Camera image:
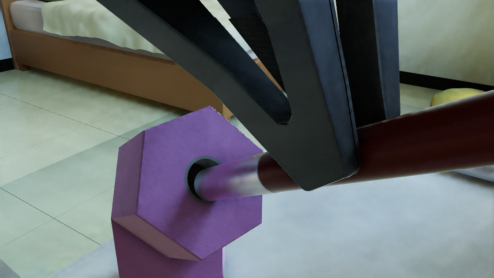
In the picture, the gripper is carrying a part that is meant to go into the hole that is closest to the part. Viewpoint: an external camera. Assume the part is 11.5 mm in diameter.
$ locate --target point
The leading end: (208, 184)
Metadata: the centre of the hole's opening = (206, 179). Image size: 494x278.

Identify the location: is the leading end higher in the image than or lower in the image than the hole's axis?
lower

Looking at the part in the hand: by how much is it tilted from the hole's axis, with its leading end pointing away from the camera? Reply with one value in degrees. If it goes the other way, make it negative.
0.4

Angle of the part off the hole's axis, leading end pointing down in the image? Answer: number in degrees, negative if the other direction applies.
-1.0

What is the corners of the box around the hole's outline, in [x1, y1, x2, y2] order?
[187, 158, 225, 200]

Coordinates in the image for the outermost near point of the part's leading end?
(193, 188)

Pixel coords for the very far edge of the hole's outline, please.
(224, 174)

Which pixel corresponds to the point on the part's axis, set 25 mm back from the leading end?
(244, 177)

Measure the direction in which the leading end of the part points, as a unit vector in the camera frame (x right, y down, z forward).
[-0.52, 0.18, 0.84]

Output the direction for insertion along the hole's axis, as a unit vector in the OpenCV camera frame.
[-0.52, 0.20, 0.83]

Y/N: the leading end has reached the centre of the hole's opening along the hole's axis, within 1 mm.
yes

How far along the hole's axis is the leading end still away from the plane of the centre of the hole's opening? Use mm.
0.2 mm

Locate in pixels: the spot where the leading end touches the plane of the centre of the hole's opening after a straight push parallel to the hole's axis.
(208, 184)
